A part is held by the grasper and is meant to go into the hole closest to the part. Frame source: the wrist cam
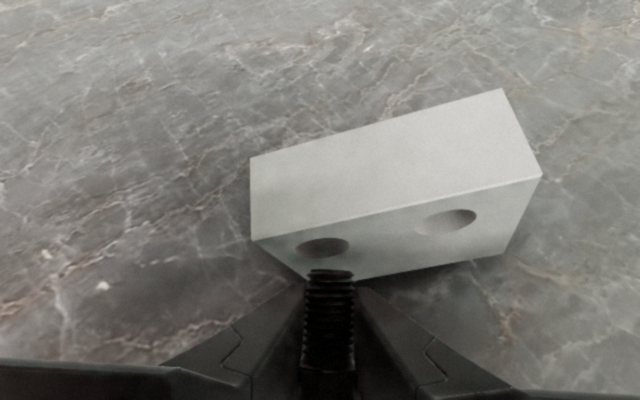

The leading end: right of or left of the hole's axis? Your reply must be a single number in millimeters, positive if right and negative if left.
1.7
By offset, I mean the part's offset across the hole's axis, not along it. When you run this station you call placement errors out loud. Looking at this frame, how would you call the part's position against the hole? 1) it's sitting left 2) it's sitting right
2
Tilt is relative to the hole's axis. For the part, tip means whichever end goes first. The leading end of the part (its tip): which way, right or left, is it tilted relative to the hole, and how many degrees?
Right, 10°
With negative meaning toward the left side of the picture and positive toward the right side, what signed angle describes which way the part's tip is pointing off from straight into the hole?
+10°
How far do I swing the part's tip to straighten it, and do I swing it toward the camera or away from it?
13°, away from the camera
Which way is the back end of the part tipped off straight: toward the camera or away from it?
The back end is tipped away from the camera.
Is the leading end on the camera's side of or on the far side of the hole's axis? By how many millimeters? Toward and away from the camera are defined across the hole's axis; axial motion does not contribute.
4.9 mm to the far side
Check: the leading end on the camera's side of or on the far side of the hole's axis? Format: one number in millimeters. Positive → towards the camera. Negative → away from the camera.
-4.9
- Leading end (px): (331, 270)
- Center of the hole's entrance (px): (322, 248)
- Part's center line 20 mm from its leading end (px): (327, 344)
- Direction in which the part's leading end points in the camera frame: [0.05, -0.97, 0.26]
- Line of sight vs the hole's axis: 70°
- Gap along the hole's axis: 5.1 mm
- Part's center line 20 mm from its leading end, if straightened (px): (340, 344)
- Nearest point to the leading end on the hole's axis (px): (324, 266)
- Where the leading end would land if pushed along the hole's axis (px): (328, 253)
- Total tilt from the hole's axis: 16°
